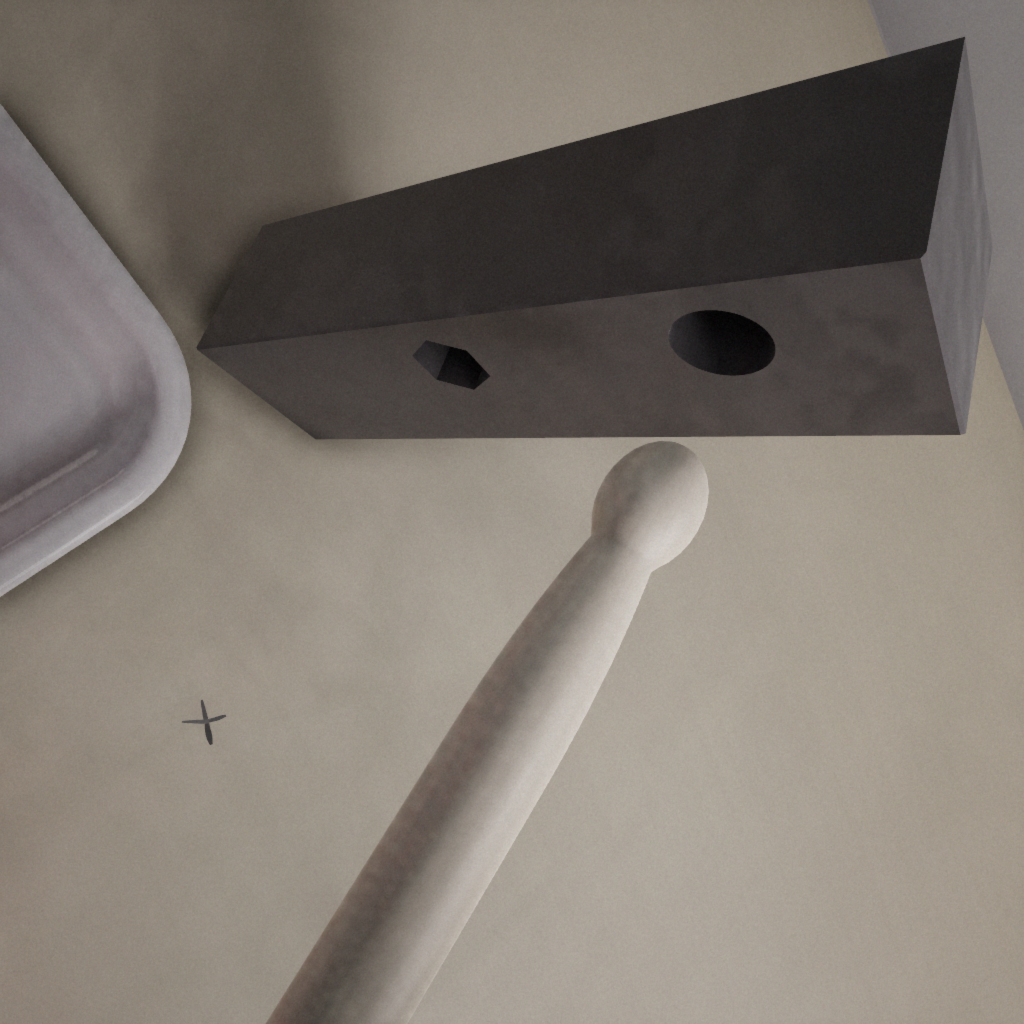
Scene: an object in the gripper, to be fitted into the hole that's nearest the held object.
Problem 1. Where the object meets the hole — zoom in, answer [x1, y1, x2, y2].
[340, 280, 950, 890]
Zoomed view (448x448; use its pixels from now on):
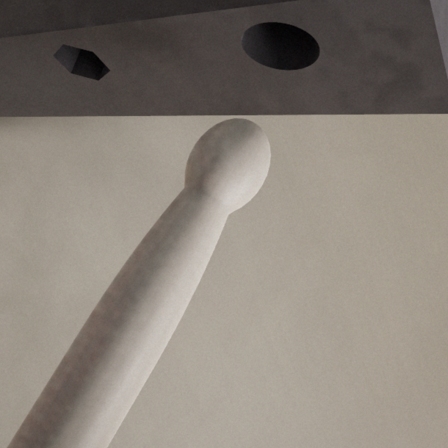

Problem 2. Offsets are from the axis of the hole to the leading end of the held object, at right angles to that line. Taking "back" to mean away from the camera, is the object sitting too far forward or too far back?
too far back

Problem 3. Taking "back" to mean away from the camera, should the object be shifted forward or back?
forward
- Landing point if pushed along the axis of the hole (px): (272, 53)
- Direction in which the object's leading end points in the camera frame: [0.53, -0.82, 0.22]

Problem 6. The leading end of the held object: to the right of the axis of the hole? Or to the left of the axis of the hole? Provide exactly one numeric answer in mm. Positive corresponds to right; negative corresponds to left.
-1
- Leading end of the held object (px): (252, 124)
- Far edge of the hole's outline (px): (273, 68)

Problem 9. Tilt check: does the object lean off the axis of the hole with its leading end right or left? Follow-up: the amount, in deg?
Right, 14 degrees

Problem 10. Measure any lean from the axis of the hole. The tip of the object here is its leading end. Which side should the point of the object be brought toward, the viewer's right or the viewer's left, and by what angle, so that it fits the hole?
The viewer's left, 14°

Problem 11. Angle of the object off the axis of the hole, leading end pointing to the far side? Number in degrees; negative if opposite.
-4

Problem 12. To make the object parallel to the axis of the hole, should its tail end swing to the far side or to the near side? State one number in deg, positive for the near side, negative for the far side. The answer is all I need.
4
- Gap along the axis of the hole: 17 mm
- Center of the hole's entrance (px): (279, 47)
